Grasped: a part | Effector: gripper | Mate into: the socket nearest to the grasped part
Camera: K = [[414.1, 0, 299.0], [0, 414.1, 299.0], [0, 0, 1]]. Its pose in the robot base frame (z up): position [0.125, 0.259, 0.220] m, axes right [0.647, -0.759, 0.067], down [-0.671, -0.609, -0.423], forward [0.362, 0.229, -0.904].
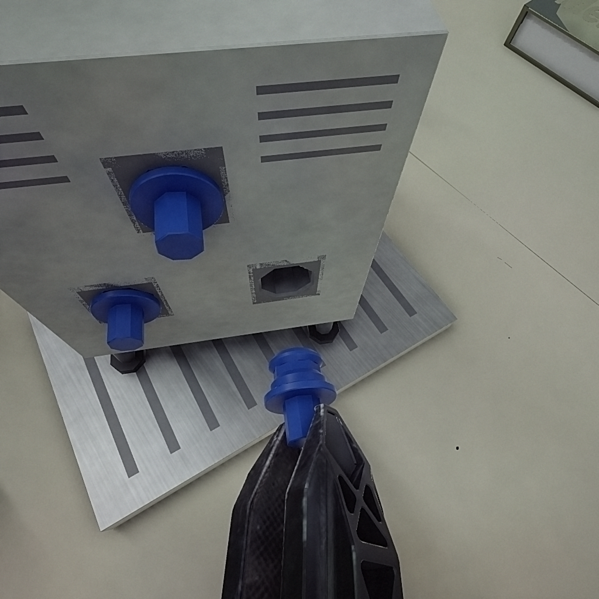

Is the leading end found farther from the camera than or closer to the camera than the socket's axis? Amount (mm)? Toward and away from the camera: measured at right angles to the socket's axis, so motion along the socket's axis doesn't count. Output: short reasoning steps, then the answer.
Leading end at [294, 357], socket at [286, 282]
Gap along the axis ≈ 29.6 mm
Pushed straight in, it lands at [281, 282]
Its miss has a component of 0.9 px closer to the camera
Scale that way ≈ 1.37 px/mm
Offset = 0.9 / 1.37 = 0.7 mm
Final answer: closer, 0.7 mm
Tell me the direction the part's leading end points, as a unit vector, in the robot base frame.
[0.66, 0.73, -0.16]
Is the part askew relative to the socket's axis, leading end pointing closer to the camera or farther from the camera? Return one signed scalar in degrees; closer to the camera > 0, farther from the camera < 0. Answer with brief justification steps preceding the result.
If it were straight, the part would be seen about 70° from end-on
It's seen about 64° from end-on
Its back end leans 70 - 64 = 6° closer to the camera, so its leading end points farther from the camera
Final answer: -6
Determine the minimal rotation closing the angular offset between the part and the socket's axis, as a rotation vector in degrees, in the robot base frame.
[4, -3, 2]
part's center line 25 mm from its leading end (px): [305, 432]
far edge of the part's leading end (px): [296, 367]
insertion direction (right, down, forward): [-0.17, -0.87, 0.46]
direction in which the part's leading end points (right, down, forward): [-0.14, -0.82, 0.55]
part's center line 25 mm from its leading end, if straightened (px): [308, 433]
